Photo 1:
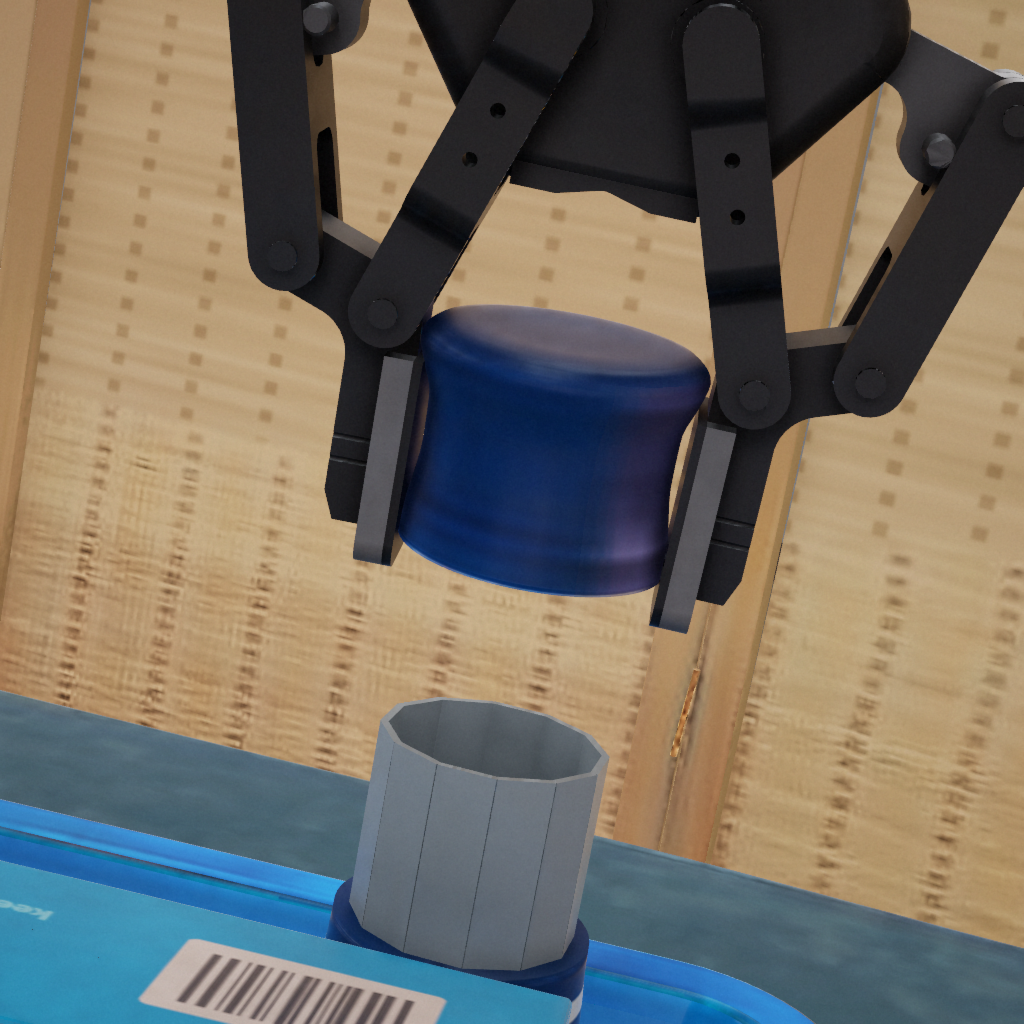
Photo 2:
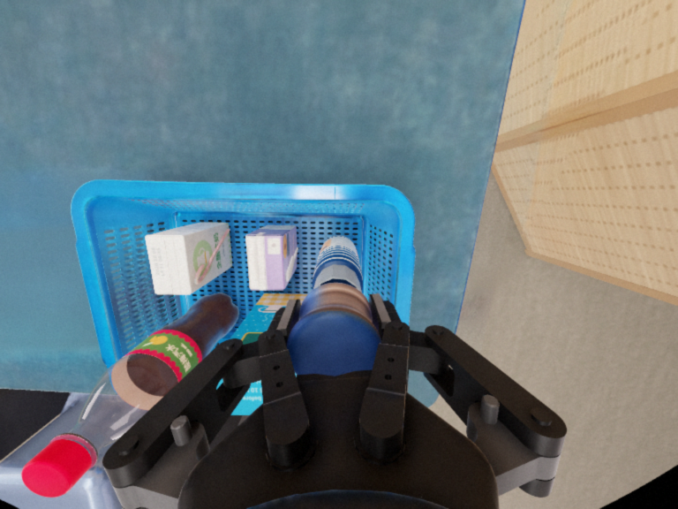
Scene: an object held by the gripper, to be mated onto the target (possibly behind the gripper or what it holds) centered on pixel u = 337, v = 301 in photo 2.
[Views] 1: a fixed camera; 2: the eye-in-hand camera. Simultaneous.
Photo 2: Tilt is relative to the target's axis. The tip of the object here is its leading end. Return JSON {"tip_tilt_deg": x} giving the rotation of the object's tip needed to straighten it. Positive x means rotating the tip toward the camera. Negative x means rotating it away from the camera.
{"tip_tilt_deg": -3}

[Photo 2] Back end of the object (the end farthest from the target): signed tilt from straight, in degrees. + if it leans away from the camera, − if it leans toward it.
3°

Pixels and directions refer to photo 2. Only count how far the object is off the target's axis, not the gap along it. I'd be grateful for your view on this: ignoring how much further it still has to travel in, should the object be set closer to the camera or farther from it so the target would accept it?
farther

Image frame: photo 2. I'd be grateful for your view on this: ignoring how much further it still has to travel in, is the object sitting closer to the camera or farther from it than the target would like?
closer

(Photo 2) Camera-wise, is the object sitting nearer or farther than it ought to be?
nearer

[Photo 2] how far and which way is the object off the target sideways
0.6 mm left
